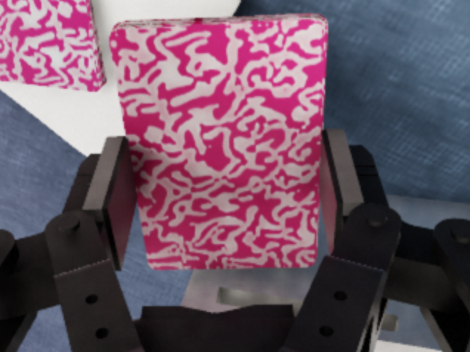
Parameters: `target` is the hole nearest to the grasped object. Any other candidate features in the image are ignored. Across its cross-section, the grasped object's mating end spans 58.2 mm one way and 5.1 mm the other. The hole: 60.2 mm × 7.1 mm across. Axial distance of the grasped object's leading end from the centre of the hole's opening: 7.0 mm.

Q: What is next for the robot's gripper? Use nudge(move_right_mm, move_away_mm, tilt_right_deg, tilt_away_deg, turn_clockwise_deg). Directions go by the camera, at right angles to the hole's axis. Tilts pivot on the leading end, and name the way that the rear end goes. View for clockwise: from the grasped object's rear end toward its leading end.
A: nudge(24.3, -12.6, 0, -4, 12)

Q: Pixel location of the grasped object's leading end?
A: (231, 265)

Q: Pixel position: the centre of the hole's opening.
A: (304, 309)

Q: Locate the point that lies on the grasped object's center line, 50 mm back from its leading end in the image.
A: (224, 142)

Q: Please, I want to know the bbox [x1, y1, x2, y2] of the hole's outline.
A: [214, 287, 398, 333]

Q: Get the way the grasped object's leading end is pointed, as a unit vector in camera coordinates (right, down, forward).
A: [0.07, 0.83, 0.55]

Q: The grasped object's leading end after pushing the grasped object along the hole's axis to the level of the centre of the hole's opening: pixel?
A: (232, 279)

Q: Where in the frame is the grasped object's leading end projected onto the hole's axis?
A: (304, 295)

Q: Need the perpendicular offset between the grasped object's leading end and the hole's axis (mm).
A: 27.4 mm
